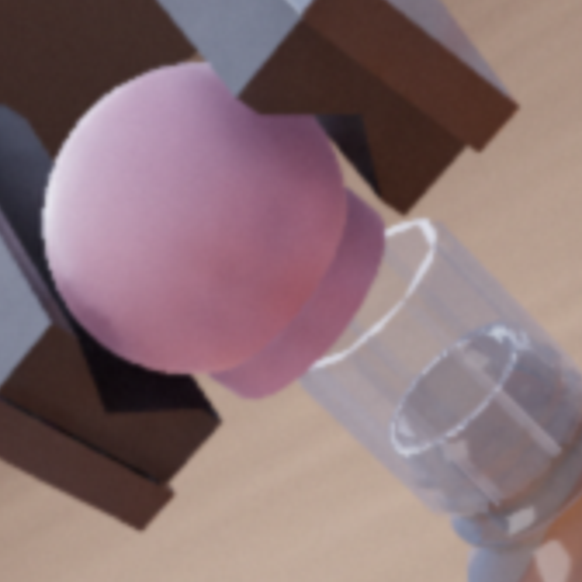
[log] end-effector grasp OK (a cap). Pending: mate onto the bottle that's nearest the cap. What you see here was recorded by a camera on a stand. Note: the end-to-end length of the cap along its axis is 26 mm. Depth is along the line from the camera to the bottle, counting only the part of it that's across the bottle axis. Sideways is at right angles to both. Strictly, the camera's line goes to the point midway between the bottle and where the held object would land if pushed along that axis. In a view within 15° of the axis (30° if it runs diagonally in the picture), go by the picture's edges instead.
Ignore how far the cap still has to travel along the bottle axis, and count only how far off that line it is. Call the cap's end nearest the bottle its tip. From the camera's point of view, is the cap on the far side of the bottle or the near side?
The near side
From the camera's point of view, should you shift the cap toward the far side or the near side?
The far side
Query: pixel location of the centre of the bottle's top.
[361, 294]
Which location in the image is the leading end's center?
[306, 304]
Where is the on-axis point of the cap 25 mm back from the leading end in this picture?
[85, 140]
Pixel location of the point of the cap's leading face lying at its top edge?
[379, 212]
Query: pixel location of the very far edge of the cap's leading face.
[274, 273]
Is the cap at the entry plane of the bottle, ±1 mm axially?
no
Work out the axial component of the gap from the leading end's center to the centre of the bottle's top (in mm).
5 mm
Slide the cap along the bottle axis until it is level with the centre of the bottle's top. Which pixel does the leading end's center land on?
[343, 341]
